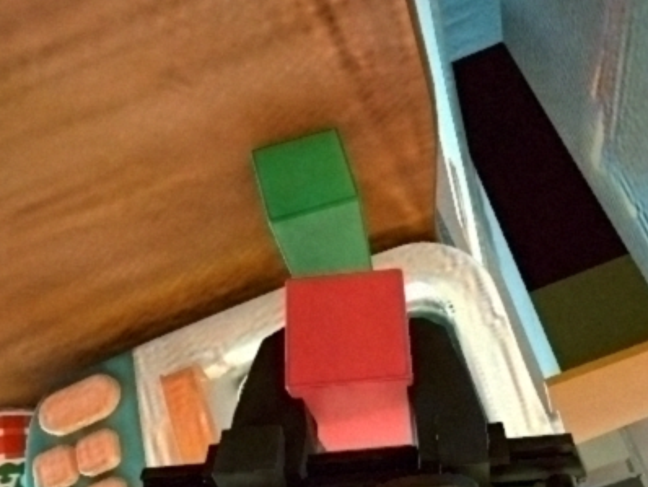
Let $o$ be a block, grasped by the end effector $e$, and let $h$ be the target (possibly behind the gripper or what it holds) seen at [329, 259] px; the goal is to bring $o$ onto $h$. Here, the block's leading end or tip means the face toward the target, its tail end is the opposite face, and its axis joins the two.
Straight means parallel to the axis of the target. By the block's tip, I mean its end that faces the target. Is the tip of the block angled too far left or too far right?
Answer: Too far right
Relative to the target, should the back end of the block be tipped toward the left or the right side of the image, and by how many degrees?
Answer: Toward the right side, 12 degrees
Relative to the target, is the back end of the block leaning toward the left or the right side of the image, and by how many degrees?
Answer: Toward the left side, 12 degrees
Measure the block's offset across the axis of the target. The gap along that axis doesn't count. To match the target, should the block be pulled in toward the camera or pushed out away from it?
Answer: Pushed out
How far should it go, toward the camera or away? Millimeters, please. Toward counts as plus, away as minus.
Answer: -25.3 mm
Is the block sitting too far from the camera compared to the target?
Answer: No
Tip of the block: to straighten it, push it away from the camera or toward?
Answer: Toward
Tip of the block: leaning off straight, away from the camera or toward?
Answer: Away
